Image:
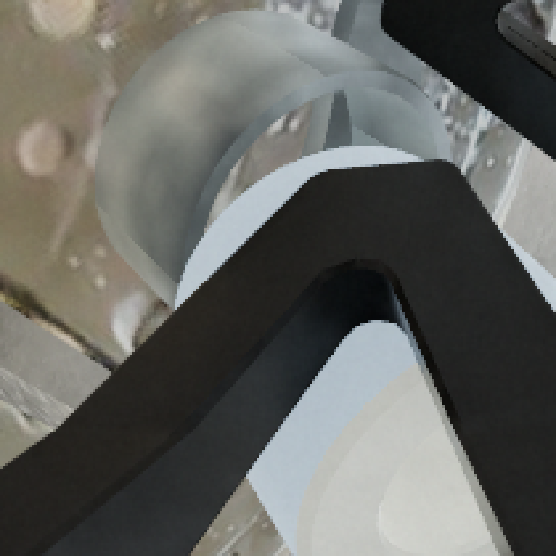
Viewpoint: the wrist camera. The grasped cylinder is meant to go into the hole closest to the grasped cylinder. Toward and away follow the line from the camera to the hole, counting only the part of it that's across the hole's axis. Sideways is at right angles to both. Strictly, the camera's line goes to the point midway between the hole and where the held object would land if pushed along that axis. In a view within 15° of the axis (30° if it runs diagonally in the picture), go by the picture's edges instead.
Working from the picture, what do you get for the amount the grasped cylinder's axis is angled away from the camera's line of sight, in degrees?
44

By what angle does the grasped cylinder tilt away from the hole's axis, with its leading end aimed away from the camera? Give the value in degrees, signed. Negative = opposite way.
+6

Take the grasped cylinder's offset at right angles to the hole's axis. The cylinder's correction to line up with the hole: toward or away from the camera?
Away

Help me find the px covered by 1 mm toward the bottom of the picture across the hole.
8.5

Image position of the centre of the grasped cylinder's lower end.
(320, 281)

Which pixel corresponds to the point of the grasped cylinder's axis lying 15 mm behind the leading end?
(387, 365)

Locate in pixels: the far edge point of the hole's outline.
(398, 284)

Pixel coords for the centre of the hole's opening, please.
(327, 226)

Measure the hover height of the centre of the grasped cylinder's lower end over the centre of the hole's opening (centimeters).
1.0

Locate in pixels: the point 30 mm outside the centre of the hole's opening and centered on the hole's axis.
(504, 357)

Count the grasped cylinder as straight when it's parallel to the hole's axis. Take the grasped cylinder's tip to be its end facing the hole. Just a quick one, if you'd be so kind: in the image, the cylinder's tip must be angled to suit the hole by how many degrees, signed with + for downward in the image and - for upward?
+9°

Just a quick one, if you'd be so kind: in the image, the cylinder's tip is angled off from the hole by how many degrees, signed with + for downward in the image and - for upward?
-9°
